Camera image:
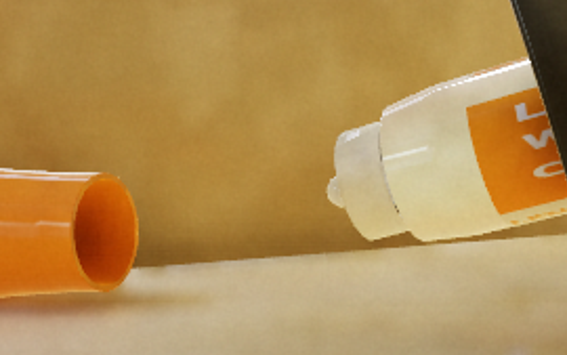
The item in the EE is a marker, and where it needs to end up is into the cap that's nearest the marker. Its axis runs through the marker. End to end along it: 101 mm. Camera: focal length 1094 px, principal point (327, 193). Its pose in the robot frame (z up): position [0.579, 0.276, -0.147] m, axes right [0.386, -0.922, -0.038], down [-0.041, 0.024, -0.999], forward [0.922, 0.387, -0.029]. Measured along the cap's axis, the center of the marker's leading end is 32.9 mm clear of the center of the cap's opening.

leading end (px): (328, 194)
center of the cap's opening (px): (106, 232)
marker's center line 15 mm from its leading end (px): (450, 161)
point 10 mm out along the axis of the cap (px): (173, 231)
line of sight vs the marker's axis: 68°
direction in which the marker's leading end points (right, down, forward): [-0.90, 0.25, 0.37]
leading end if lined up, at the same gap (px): (341, 230)
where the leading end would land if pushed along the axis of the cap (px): (89, 199)

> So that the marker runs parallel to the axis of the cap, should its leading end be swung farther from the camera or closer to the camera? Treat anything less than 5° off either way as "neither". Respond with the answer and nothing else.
neither

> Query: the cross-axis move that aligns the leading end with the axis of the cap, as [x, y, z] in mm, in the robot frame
[3.5, 0.0, -4.4]

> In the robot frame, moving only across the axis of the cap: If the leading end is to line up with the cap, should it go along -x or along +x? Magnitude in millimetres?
3 mm +x

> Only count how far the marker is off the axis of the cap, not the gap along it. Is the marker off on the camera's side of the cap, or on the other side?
the camera's side

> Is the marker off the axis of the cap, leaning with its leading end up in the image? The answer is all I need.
no

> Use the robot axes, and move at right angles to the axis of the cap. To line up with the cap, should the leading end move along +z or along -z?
-z
